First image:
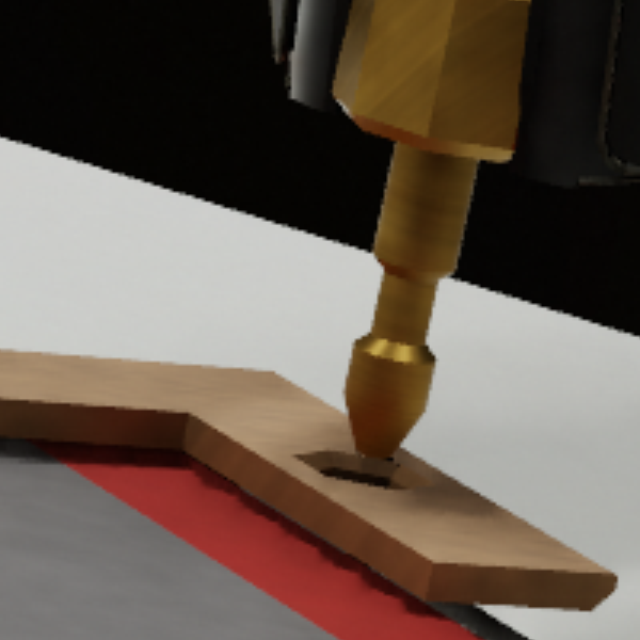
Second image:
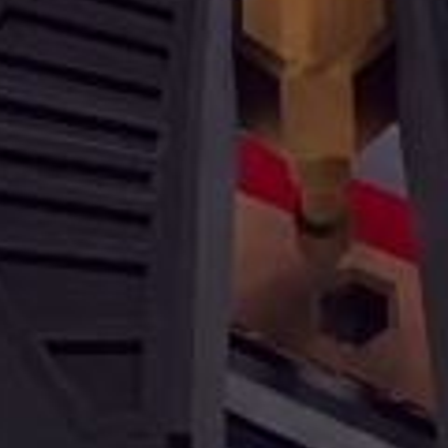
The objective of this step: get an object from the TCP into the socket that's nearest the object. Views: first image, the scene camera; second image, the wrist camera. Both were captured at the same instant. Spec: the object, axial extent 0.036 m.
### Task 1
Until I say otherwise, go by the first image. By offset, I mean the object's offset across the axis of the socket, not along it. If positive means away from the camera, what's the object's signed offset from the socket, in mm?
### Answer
-5 mm
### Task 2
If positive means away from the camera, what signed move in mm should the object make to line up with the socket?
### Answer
+5 mm
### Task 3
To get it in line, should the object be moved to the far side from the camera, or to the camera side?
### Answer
To the far side from the camera, 5 mm.
